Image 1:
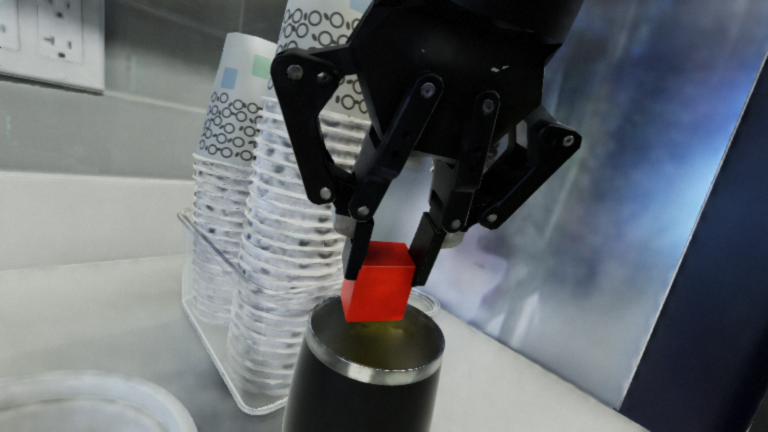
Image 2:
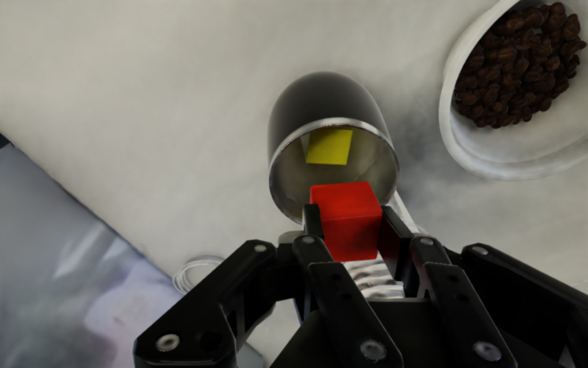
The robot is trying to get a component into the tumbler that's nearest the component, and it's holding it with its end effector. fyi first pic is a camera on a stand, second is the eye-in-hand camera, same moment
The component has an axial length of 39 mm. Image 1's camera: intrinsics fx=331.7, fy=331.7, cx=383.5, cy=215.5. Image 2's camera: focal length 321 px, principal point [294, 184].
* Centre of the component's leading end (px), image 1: [370, 307]
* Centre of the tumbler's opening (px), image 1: [377, 325]
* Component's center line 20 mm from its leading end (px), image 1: [376, 278]
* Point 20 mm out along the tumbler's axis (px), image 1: [384, 293]
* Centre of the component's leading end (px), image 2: [337, 202]
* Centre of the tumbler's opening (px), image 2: [333, 183]
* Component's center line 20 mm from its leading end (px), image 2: [341, 223]
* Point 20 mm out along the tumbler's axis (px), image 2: [338, 203]
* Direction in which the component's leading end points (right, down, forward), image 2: [-0.01, -0.53, 0.85]
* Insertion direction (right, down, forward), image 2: [-0.02, -0.58, 0.82]
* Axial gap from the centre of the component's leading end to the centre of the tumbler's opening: 4.7 mm
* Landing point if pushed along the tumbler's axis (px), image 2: [336, 197]
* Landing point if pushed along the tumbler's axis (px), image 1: [368, 314]
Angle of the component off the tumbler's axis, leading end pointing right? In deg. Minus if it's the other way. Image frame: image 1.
-1
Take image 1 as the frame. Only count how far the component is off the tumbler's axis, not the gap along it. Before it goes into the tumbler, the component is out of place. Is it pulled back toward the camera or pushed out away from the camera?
Pushed out
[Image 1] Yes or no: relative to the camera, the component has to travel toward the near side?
Yes
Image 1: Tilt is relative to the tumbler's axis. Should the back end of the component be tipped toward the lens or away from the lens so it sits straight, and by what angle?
Away from the lens, 3°
